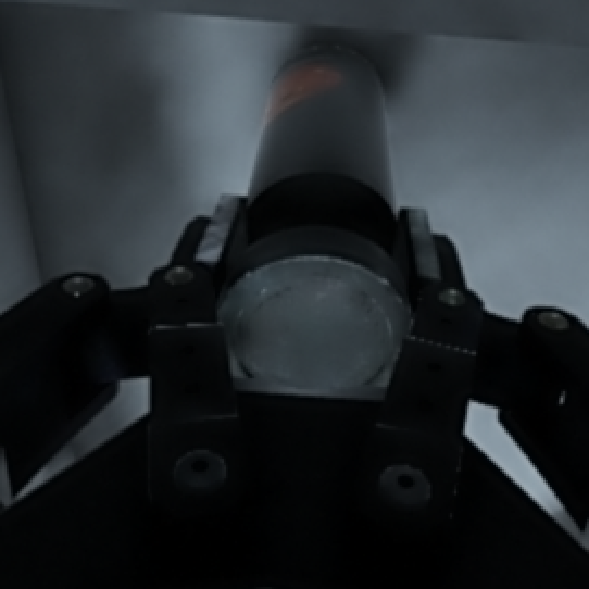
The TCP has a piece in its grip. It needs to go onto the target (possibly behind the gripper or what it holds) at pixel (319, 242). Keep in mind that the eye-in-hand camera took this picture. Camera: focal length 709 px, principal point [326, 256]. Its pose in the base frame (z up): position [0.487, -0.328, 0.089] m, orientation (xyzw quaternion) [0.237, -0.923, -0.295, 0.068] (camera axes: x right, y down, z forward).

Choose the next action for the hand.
Tilt the piece's back end 4 degrees away from the camera, pivoting on its leading end. Shift the piece 0.5 mm right and 2.1 mm away from the camera. Then slide it straight on.
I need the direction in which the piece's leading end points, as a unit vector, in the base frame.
[-0.03, 0.06, -1.00]
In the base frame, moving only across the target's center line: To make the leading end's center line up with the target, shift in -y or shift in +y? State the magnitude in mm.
+y, 1.6 mm
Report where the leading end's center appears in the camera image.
[314, 306]
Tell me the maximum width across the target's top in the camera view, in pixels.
161 px
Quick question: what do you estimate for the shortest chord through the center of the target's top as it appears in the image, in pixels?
131 px
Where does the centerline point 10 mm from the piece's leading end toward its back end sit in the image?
[313, 335]
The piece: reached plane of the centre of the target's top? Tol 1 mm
no
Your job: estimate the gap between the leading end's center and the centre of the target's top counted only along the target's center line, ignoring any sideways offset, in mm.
28.2 mm
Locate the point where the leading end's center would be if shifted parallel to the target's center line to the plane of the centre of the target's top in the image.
[317, 235]
